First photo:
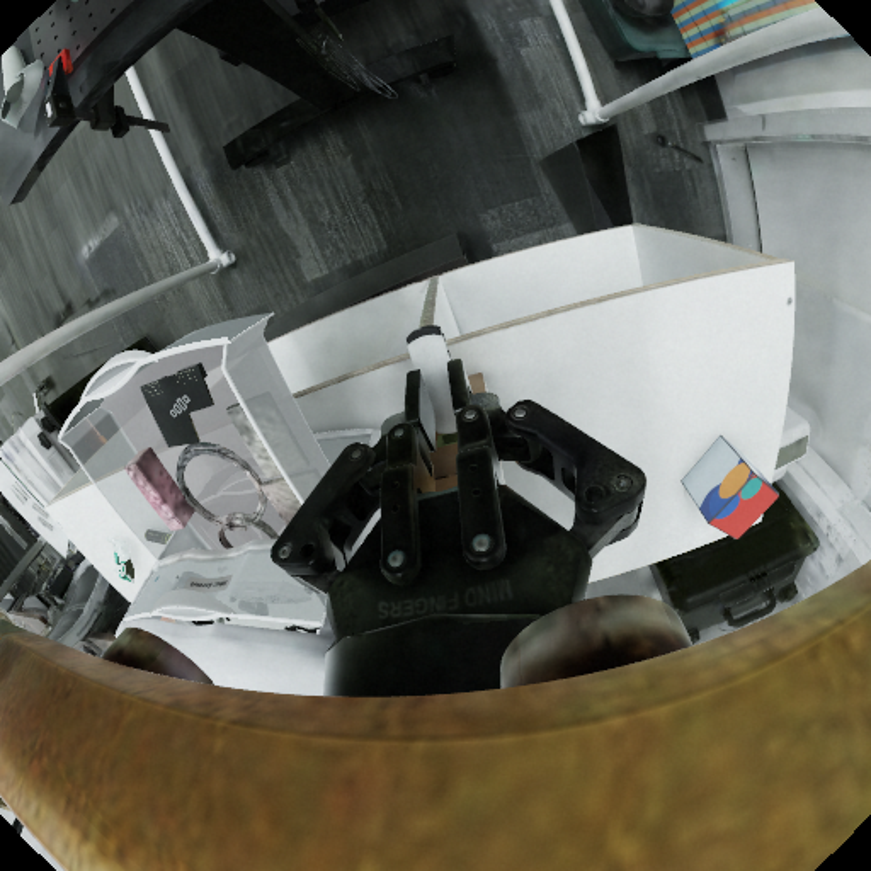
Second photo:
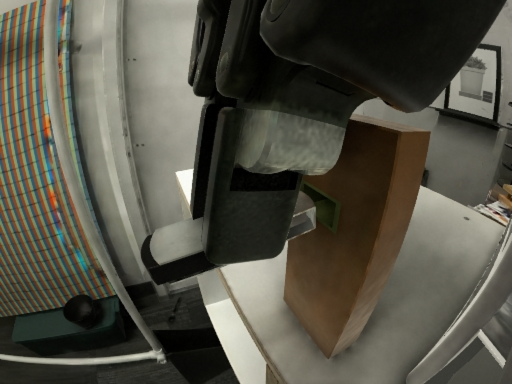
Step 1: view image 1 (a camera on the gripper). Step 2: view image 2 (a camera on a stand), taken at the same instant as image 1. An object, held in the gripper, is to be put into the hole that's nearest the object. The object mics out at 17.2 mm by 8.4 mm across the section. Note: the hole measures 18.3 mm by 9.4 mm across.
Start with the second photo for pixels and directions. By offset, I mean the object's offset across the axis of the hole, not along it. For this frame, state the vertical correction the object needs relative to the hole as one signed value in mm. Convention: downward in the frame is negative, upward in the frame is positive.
-1.5 mm
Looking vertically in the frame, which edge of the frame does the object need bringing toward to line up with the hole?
The bottom edge
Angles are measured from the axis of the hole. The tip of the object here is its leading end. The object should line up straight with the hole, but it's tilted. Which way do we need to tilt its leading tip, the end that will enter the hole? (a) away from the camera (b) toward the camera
a
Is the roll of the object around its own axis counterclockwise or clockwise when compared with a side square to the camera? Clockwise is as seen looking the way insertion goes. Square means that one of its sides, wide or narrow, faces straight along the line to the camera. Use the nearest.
Clockwise
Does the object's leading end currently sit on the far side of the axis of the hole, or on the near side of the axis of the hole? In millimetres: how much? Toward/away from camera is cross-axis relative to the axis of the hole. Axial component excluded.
1.1 mm to the near side
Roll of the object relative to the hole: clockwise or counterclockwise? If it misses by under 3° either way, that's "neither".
neither
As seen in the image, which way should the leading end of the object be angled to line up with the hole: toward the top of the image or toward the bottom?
bottom
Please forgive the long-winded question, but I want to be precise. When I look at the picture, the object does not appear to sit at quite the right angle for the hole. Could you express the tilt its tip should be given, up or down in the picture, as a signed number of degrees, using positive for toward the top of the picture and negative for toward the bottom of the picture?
-6°
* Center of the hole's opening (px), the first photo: x=458, y=436
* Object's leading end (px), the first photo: x=455, y=431
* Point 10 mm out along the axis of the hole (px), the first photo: x=452, y=420
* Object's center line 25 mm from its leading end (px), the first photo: x=441, y=387
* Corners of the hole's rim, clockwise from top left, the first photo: x=441, y=435, x=474, y=427, x=475, y=437, x=441, y=445
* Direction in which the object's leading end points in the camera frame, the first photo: [0.30, 0.87, 0.40]
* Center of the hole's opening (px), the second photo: x=317, y=204
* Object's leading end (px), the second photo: x=308, y=202
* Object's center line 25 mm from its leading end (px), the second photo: x=241, y=228
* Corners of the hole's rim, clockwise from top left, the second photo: x=303, y=183, x=336, y=203, x=332, y=228, x=302, y=205
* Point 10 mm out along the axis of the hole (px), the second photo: x=293, y=210
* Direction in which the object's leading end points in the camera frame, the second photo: [0.90, -0.30, 0.31]
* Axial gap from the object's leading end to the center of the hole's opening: 4.1 mm
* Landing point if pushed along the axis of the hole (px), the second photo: x=318, y=200
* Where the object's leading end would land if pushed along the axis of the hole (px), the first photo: x=458, y=438
